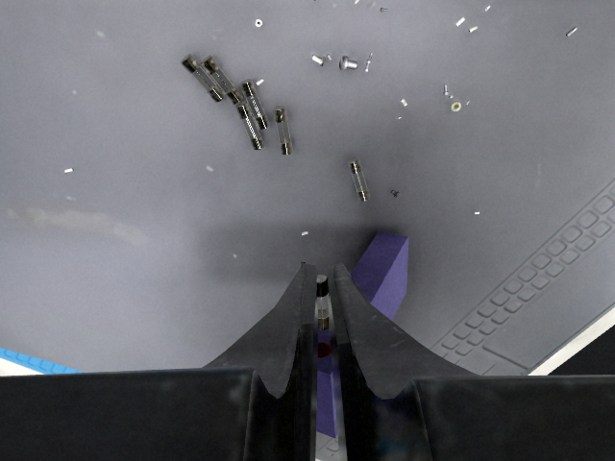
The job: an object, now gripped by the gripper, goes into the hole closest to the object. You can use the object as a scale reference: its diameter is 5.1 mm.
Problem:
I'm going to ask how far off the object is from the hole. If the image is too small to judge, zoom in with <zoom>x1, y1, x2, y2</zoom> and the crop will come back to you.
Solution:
<zoom>280, 260, 400, 380</zoom>
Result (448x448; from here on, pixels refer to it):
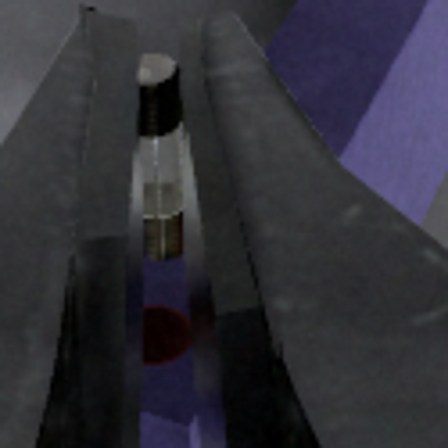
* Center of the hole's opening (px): (152, 334)
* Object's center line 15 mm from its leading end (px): (151, 111)
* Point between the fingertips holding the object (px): (150, 3)
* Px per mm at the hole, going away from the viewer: 8.2
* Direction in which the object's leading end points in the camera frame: [0.08, 0.85, 0.51]
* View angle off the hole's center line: 45°
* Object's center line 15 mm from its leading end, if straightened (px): (151, 111)
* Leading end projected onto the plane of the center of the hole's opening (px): (167, 309)

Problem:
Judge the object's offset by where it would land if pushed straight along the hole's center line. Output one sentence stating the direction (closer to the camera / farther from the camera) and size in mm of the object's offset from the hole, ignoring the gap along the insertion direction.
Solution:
The object is 3.1 mm farther from the camera.
